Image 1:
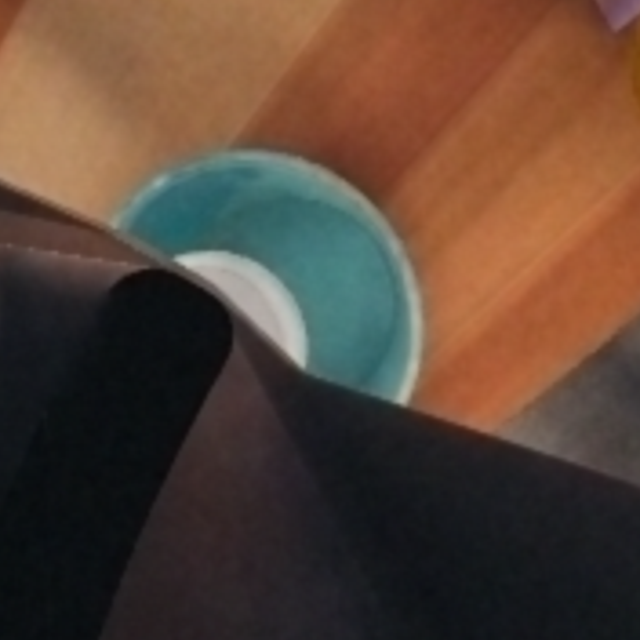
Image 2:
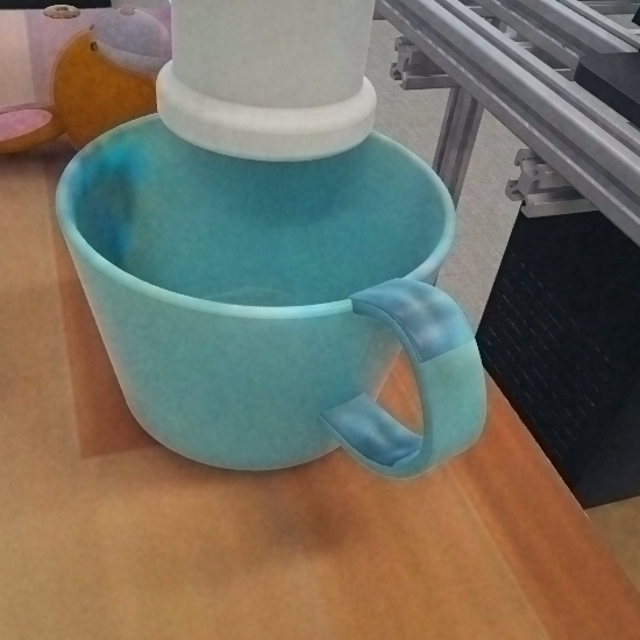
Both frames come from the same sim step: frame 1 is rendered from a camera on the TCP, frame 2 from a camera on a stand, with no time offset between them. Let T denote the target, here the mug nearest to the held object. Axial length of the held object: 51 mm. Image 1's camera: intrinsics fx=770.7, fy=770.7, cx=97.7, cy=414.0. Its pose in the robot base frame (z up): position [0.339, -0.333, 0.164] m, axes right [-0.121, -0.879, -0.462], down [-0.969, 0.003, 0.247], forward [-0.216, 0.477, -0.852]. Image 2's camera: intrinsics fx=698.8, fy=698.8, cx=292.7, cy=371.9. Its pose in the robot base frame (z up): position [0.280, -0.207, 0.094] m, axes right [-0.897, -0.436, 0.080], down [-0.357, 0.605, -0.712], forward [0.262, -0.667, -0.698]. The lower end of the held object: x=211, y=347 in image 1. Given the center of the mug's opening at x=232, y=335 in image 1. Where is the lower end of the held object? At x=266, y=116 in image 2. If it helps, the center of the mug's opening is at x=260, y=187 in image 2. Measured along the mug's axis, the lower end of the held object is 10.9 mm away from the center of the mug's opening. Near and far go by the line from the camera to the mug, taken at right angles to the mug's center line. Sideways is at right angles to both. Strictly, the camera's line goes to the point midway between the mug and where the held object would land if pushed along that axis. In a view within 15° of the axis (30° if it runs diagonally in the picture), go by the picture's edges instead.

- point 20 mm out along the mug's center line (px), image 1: x=189, y=357
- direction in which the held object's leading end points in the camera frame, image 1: [0.42, -0.23, 0.88]
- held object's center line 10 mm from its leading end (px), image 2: x=270, y=40
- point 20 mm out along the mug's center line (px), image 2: x=267, y=48
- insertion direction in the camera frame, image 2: [-0.08, 0.71, 0.70]
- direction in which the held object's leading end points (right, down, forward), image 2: [-0.09, 0.74, 0.66]
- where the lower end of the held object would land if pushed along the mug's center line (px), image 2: x=262, y=187
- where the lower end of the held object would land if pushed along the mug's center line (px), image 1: x=233, y=336
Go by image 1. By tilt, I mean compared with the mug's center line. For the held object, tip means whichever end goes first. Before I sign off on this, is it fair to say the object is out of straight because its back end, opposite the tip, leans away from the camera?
No
